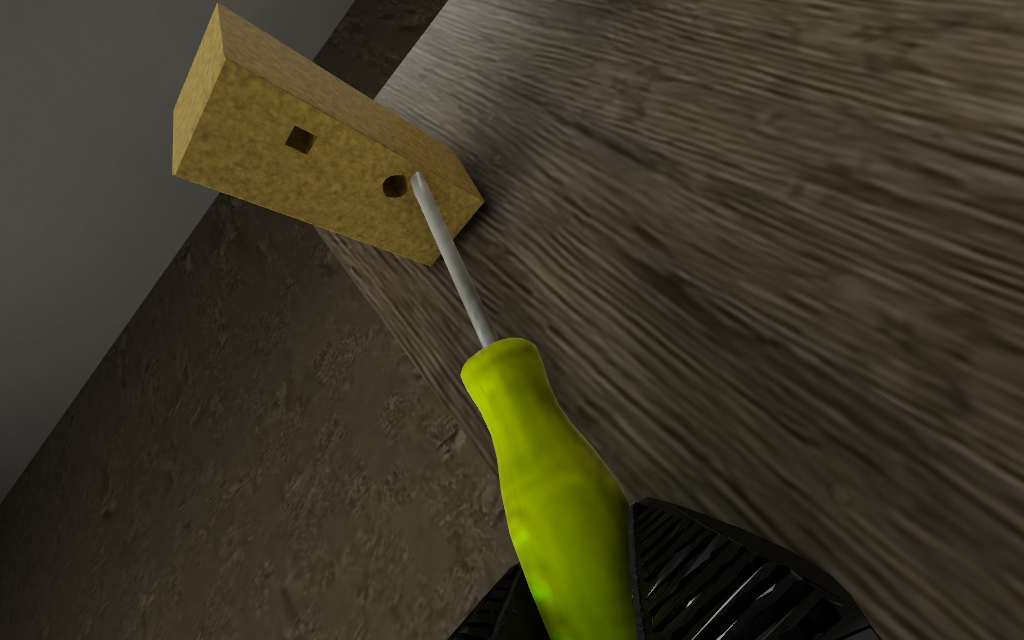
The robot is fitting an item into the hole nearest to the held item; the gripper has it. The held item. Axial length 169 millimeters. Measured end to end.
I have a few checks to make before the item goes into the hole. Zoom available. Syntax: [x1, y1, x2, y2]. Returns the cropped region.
[350, 110, 490, 250]
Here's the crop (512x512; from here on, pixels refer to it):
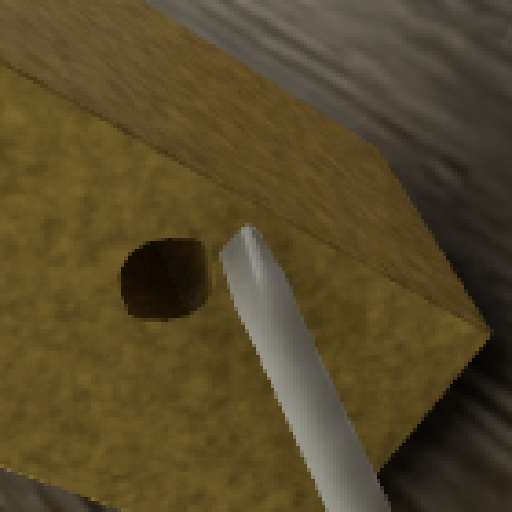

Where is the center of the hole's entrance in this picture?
(167, 280)

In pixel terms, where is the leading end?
(236, 239)

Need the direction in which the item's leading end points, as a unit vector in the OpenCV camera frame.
[-0.40, -0.80, 0.45]

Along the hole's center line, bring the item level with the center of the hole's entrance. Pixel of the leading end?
(225, 217)

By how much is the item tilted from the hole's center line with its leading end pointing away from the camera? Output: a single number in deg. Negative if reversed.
-6

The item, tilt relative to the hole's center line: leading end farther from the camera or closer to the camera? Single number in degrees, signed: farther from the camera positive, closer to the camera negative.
-6

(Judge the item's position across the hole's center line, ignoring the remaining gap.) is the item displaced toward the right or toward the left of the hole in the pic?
toward the right

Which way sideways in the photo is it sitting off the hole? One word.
right

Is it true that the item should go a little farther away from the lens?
Yes

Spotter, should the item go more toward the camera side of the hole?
No
